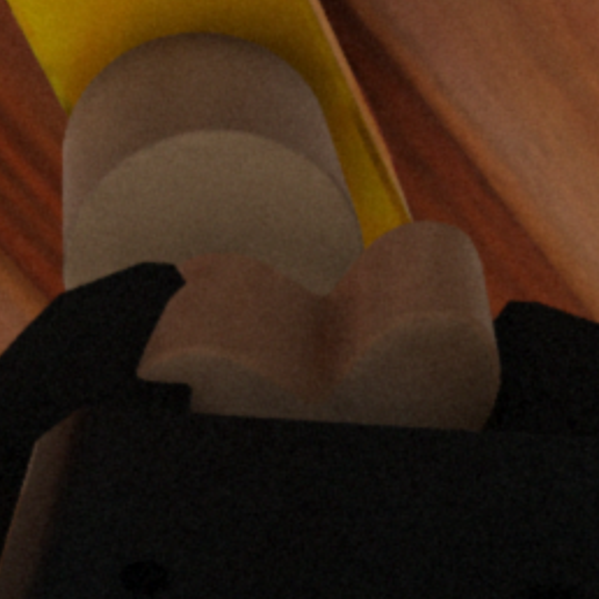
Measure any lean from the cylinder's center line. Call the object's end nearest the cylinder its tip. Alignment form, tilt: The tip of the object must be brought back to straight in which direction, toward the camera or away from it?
The tip must be brought back 10° toward the camera.

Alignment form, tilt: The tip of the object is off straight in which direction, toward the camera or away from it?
The tip is off straight by 10° away from the camera.

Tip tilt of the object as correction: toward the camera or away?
As correction, the tip should be tilted 10° toward the camera.

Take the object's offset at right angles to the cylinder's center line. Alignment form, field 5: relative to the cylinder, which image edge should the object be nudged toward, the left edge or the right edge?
Left edge

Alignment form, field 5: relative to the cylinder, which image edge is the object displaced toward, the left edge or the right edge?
Right edge

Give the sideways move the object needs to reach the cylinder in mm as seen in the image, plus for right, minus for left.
-8.6 mm

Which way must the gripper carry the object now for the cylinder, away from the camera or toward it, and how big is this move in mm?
Away from the camera, 1.3 mm.

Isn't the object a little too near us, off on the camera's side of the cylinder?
Yes

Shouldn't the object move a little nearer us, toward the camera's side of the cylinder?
No

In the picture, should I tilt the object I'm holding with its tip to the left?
Yes

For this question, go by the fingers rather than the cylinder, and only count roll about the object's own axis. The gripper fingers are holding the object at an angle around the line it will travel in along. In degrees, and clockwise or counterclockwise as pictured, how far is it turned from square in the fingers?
14 degrees, counterclockwise
